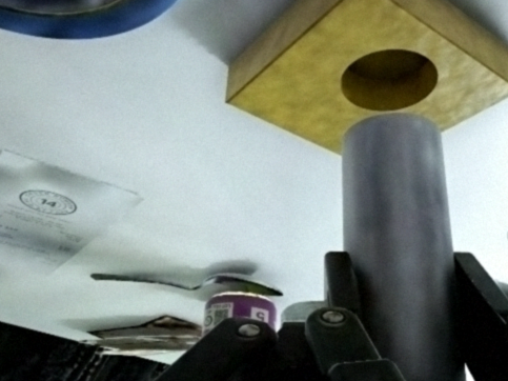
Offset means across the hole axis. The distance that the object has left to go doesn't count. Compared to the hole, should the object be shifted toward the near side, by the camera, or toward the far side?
Toward the far side, 6.2 mm.
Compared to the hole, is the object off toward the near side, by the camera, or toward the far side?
Toward the near side, 6.2 mm.
